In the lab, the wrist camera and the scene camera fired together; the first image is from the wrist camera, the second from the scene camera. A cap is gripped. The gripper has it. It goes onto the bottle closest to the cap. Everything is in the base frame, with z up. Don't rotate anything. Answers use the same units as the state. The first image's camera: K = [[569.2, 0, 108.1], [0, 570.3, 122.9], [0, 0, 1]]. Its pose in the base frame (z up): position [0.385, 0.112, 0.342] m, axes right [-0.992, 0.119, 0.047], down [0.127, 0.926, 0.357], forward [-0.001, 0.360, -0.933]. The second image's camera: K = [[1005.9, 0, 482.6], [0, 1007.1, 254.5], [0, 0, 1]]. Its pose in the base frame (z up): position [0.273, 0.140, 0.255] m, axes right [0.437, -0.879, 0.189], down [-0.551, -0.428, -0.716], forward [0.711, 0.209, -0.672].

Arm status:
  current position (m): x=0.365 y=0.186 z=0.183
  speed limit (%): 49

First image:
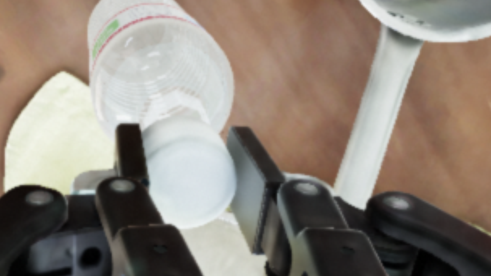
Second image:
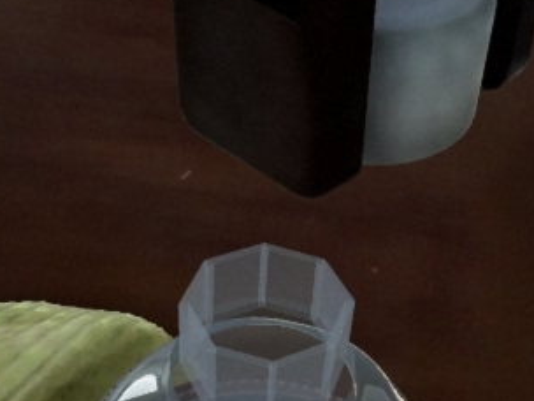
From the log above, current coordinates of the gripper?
x=0.365 y=0.186 z=0.183
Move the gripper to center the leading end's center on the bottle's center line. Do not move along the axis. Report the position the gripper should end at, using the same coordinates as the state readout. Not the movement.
x=0.358 y=0.192 z=0.183
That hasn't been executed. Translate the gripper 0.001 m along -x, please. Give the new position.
x=0.364 y=0.186 z=0.183
